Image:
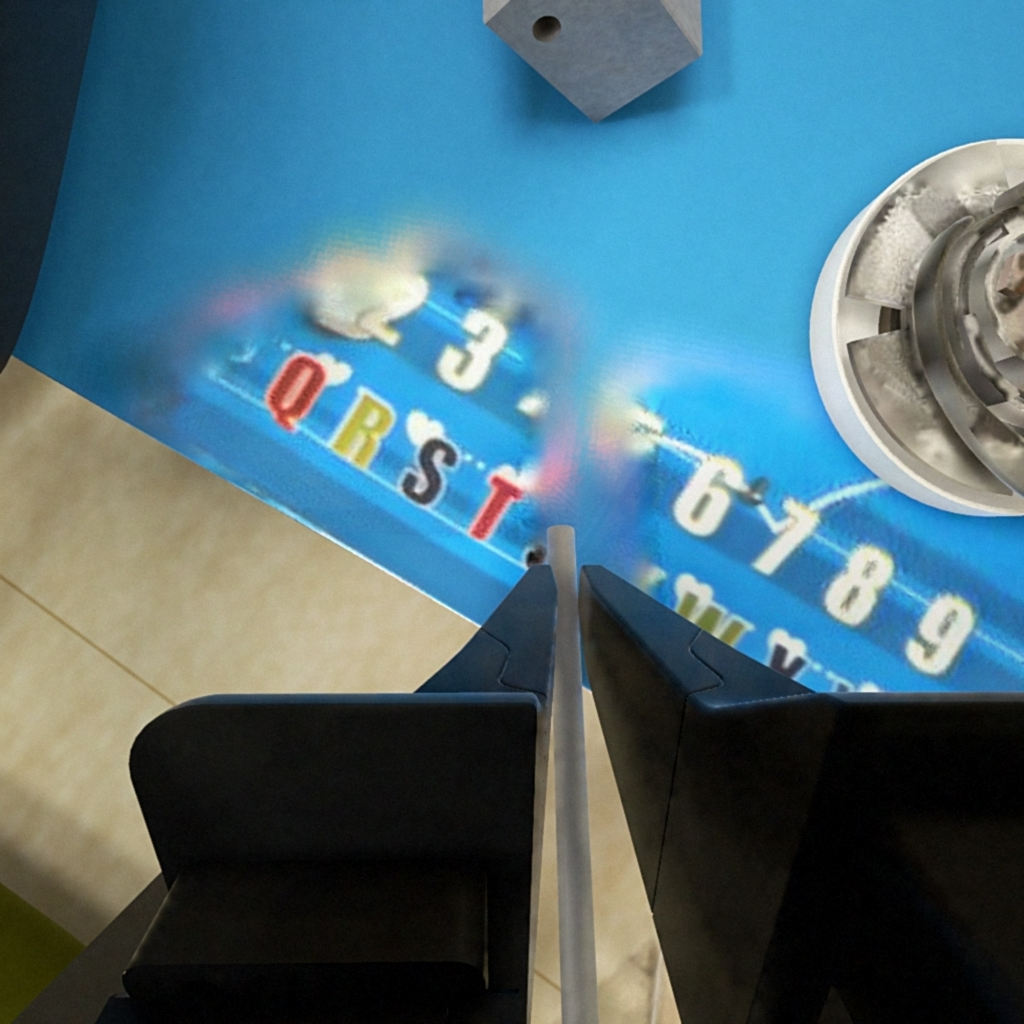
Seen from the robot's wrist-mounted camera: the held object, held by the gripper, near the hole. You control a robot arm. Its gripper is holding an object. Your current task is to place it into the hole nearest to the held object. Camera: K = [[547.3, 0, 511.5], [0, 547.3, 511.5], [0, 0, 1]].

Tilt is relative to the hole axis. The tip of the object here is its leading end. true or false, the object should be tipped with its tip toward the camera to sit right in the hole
true
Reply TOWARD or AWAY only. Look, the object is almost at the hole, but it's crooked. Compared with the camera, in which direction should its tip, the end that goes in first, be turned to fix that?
TOWARD
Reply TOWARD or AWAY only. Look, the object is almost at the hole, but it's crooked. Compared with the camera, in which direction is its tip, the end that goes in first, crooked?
AWAY
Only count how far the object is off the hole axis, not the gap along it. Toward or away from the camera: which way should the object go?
Away from the camera
